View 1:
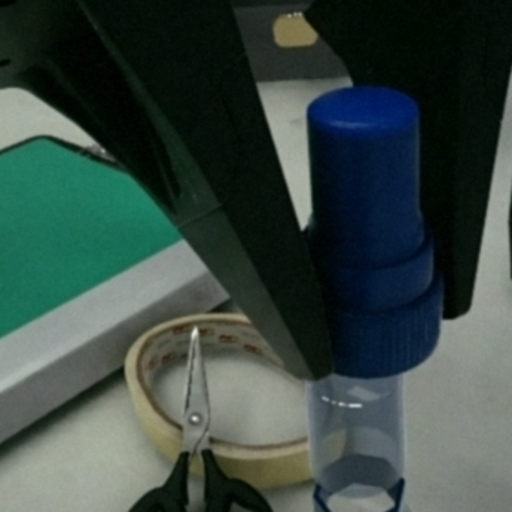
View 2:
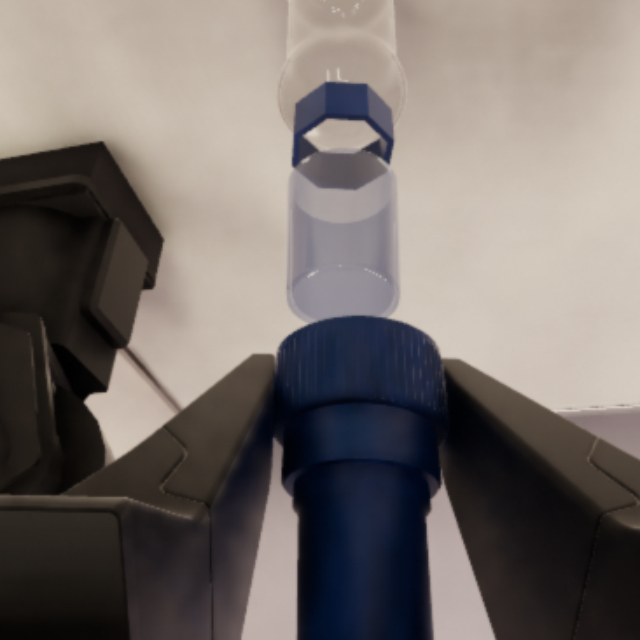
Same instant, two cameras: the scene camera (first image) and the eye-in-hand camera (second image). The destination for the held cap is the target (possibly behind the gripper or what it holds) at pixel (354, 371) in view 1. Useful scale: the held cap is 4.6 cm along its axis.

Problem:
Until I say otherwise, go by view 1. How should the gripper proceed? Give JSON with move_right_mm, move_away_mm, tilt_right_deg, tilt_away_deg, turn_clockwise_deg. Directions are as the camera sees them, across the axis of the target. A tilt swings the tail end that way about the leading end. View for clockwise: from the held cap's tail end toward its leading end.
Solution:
{"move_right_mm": -3.3, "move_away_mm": 0.4, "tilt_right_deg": 0, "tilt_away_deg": -1, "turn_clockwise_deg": 0}
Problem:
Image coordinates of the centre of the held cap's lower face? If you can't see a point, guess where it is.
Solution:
(369, 332)
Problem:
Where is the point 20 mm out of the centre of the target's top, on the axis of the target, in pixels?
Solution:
(350, 292)
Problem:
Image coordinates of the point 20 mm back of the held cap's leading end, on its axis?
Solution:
(366, 244)
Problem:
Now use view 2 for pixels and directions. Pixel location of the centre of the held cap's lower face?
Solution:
(357, 360)
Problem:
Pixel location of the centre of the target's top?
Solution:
(342, 301)
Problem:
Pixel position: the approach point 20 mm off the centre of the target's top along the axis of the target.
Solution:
(343, 404)
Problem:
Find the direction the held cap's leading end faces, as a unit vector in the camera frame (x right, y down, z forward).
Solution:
[0.04, -0.78, 0.63]
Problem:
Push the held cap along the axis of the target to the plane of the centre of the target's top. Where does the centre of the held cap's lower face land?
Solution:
(356, 308)
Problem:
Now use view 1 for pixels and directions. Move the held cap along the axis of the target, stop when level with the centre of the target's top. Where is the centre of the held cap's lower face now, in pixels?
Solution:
(370, 371)
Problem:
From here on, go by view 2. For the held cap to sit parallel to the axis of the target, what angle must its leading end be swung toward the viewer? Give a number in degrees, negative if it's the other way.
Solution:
1
